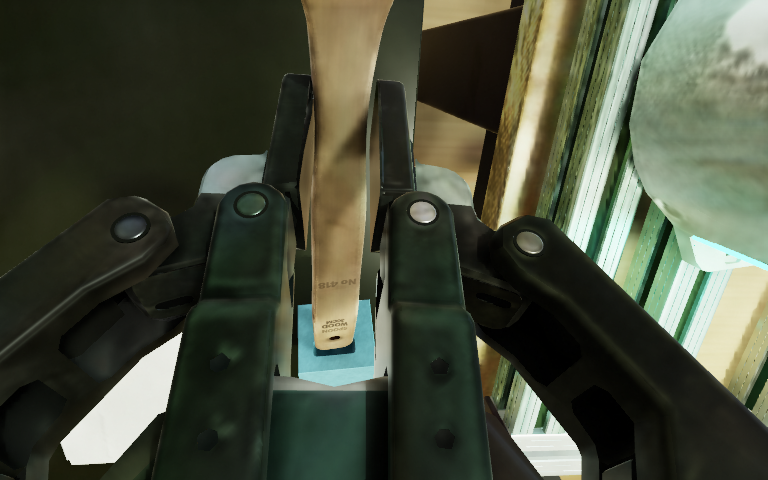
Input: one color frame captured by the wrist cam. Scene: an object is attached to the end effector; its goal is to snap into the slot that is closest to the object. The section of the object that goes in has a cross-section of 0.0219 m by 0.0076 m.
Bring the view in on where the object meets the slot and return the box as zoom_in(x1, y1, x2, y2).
zoom_in(280, 240, 400, 360)
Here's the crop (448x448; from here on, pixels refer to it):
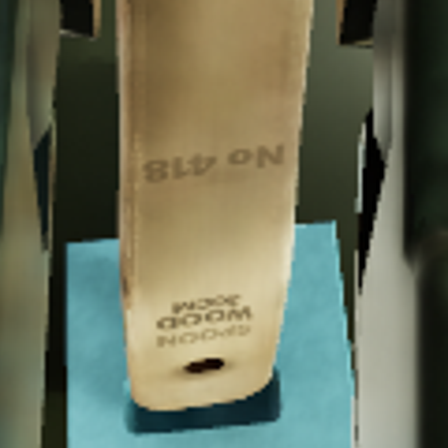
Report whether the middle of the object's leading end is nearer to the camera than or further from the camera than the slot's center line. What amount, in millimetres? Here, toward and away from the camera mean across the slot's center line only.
further, 0.3 mm
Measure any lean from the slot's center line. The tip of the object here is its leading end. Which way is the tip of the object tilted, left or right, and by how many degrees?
Left, 2 degrees
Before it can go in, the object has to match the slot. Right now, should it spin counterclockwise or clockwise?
clockwise
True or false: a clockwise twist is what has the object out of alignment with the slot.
False
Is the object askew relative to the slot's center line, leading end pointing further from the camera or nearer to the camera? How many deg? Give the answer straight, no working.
further, 8°
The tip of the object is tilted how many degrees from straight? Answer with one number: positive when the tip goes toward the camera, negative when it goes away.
-8°
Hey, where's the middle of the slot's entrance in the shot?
(202, 398)
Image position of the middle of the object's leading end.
(198, 386)
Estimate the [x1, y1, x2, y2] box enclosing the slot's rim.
[123, 361, 283, 437]
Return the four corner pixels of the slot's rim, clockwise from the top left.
(123, 375), (278, 361), (283, 422), (124, 437)
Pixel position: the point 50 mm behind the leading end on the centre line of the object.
(203, 269)
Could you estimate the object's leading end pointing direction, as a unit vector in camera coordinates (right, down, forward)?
[-0.11, 0.50, 0.86]
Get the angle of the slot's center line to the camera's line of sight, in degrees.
25°
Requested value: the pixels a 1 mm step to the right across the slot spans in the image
6.4
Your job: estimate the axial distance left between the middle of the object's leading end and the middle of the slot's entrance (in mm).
4.2 mm
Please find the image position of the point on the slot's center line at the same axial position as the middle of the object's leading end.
(201, 387)
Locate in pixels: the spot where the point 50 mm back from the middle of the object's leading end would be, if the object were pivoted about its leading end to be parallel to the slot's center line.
(183, 224)
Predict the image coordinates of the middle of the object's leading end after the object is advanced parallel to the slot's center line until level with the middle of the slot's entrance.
(199, 397)
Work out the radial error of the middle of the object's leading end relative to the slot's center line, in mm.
0.5 mm
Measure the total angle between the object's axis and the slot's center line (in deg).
8°
